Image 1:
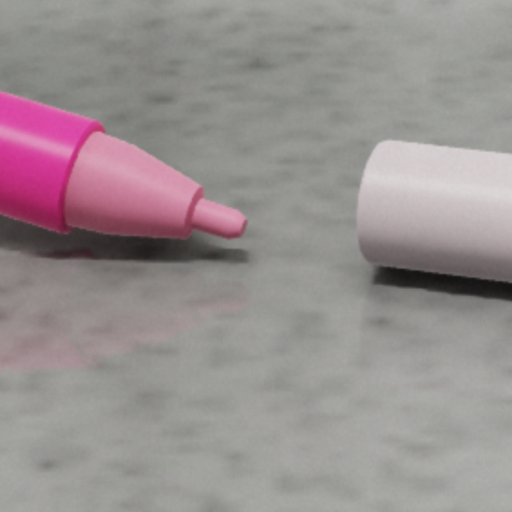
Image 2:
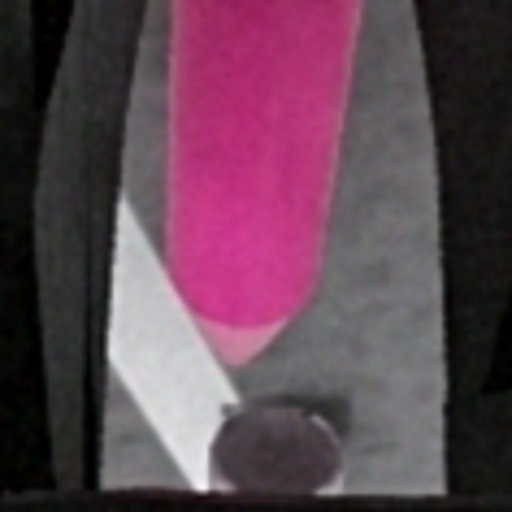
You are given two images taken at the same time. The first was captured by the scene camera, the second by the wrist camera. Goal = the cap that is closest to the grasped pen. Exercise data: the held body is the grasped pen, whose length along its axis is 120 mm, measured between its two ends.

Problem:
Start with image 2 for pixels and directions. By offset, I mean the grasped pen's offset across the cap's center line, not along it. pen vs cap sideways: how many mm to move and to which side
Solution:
5.6 mm, right
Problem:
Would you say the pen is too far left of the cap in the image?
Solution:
Yes
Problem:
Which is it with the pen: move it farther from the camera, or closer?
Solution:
Move it closer to the camera, 2.6 mm.
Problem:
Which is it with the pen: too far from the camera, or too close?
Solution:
Too far from the camera, 2.6 mm.
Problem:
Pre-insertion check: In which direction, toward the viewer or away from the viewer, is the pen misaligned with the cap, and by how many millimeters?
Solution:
Away from the viewer, 2.6 mm
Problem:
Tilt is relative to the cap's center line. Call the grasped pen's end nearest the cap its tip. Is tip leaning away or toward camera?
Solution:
away
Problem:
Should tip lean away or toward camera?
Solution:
toward
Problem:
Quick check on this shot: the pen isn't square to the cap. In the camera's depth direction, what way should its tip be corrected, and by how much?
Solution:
Toward the camera, 12°
